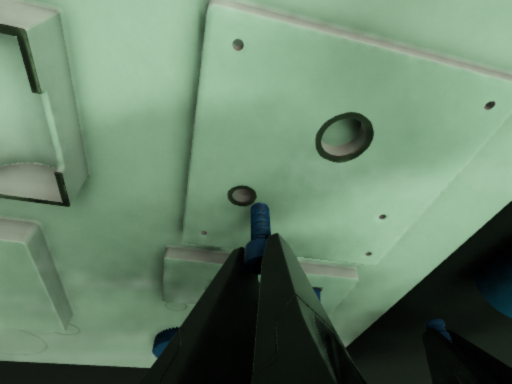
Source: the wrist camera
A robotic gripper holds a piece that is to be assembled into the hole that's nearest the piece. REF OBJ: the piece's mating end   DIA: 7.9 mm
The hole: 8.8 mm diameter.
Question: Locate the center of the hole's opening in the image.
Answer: (242, 196)
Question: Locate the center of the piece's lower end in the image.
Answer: (259, 208)
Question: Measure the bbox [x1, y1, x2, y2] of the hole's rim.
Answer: [232, 188, 252, 203]
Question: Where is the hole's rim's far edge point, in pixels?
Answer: (242, 203)
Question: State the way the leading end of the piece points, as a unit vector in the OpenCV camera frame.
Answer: [-0.02, -0.69, 0.72]
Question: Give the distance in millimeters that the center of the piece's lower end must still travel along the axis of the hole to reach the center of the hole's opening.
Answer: 8 mm
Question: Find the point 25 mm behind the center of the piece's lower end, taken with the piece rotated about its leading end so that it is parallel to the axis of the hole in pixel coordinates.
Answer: (262, 258)
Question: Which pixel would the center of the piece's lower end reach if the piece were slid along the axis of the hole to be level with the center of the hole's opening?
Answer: (259, 195)
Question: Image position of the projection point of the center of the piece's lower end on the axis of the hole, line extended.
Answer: (241, 209)
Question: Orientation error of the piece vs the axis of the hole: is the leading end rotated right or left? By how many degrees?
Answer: 0°
